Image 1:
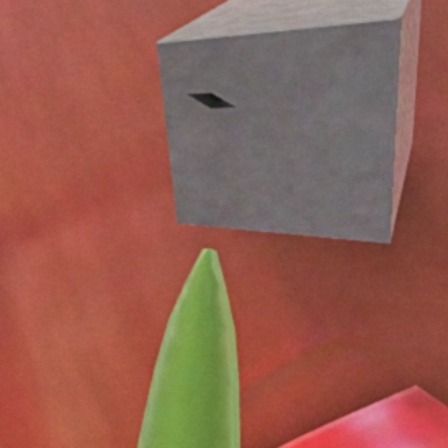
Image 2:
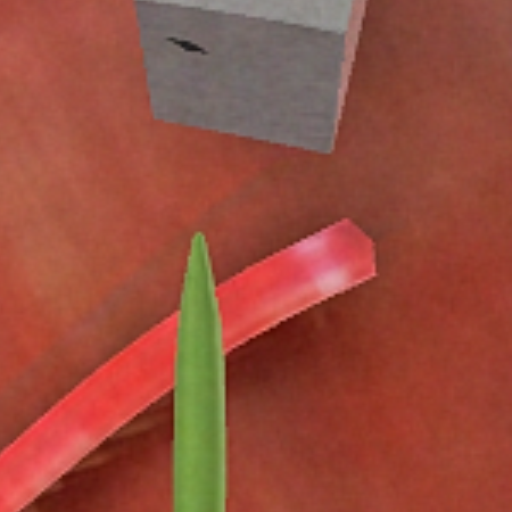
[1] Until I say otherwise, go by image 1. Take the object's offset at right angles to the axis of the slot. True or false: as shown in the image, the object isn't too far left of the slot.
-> True
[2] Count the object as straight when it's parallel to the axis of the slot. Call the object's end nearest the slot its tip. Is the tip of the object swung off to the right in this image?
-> No.
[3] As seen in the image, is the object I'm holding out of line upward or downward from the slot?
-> downward
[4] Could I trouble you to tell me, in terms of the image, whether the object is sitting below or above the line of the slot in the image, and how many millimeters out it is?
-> Below, 6 mm
